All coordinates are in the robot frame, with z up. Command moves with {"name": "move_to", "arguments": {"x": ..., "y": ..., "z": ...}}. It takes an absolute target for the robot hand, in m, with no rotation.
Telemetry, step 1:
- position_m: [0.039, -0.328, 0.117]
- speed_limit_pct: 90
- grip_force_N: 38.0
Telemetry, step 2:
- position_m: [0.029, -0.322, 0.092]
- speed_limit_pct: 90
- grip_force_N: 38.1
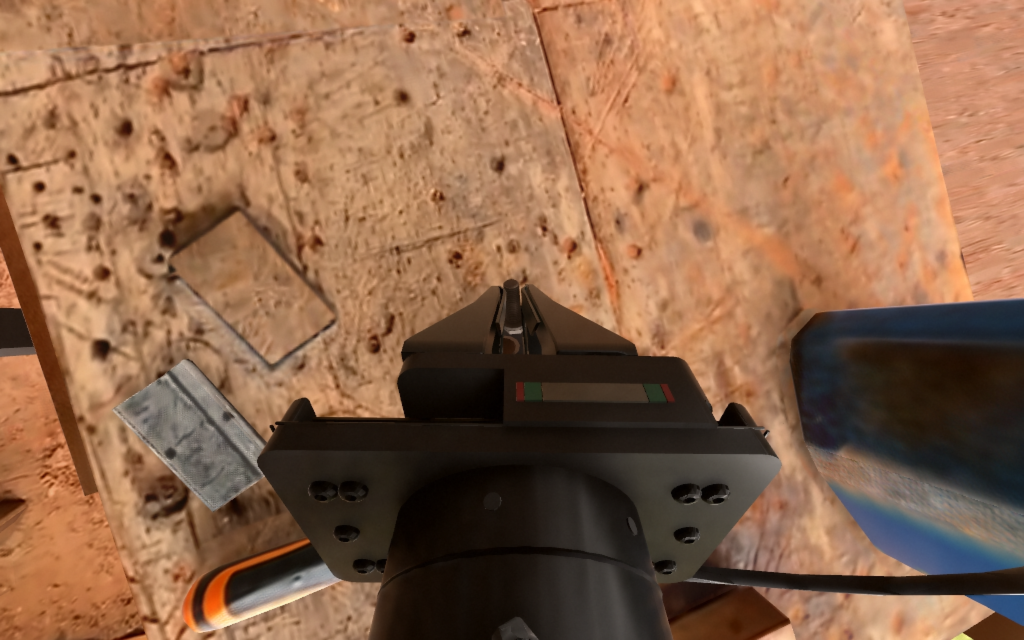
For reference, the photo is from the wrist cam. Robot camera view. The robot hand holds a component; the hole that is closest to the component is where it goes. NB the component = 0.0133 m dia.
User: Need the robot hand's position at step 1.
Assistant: [0.039, -0.328, 0.117]
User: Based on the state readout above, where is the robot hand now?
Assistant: [0.029, -0.322, 0.092]
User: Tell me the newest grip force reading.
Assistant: 38.1 N
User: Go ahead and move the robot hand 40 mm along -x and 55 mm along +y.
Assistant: {"name": "move_to", "arguments": {"x": -0.011, "y": -0.267, "z": 0.092}}
